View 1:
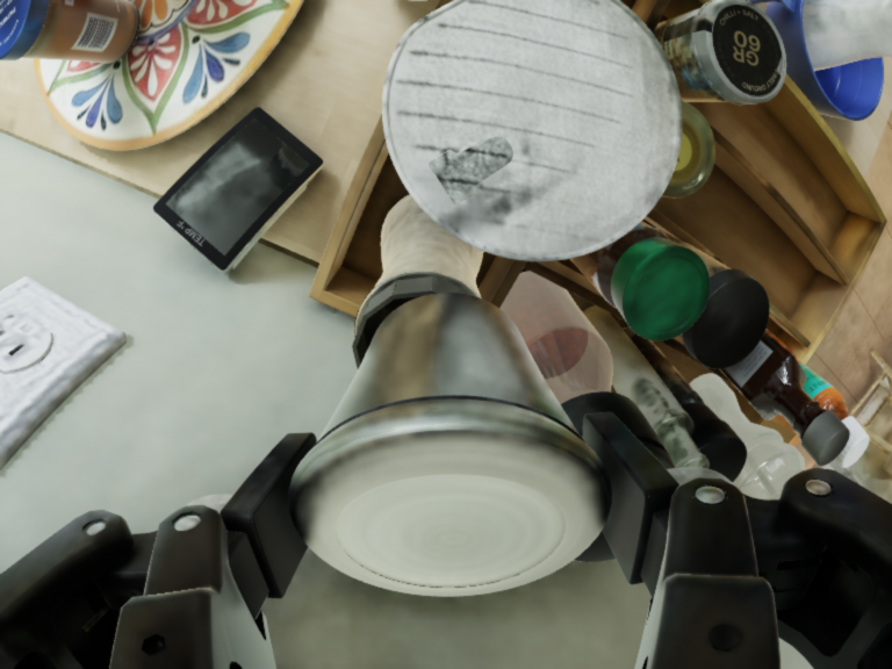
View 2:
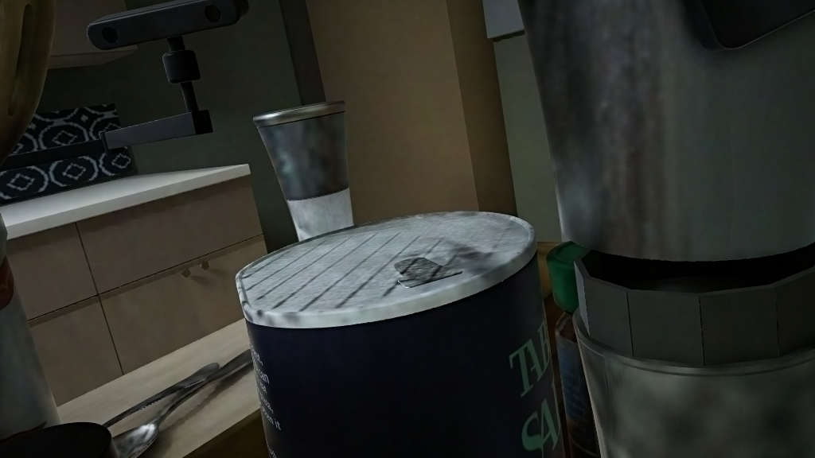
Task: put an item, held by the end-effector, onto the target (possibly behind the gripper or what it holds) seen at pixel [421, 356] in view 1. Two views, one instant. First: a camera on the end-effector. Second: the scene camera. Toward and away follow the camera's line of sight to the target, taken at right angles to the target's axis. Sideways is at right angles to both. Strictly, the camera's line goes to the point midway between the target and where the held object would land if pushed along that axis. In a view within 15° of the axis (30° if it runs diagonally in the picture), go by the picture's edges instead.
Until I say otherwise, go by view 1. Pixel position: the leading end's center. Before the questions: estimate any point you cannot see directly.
(447, 362)
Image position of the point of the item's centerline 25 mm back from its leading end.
(448, 419)
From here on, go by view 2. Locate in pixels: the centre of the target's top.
(691, 253)
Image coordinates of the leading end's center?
(682, 225)
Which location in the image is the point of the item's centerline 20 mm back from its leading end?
(682, 126)
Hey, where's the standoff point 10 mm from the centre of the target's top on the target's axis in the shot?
(687, 203)
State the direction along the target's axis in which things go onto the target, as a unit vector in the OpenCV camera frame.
[0.18, 0.96, 0.23]
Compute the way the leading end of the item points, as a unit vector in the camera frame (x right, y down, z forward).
[0.11, 0.96, 0.24]
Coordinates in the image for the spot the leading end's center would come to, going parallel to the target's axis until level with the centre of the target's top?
(683, 241)
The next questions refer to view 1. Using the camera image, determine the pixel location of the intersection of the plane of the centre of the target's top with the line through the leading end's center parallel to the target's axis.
(447, 357)
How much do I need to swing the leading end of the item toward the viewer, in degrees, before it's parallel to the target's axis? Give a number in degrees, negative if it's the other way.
-4
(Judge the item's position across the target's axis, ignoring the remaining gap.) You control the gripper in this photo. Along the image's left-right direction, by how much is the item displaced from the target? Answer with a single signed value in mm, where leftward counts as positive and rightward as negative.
-8.1 mm
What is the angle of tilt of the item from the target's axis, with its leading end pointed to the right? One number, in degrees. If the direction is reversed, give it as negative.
0
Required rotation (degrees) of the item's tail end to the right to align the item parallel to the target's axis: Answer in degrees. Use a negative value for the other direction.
0
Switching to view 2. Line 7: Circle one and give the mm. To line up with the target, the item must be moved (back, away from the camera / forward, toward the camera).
Forward, toward the camera, 8.0 mm
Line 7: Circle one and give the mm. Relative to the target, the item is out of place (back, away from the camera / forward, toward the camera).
Back, away from the camera, 8.0 mm
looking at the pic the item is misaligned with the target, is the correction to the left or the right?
to the right
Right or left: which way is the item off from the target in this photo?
It's off to the left.
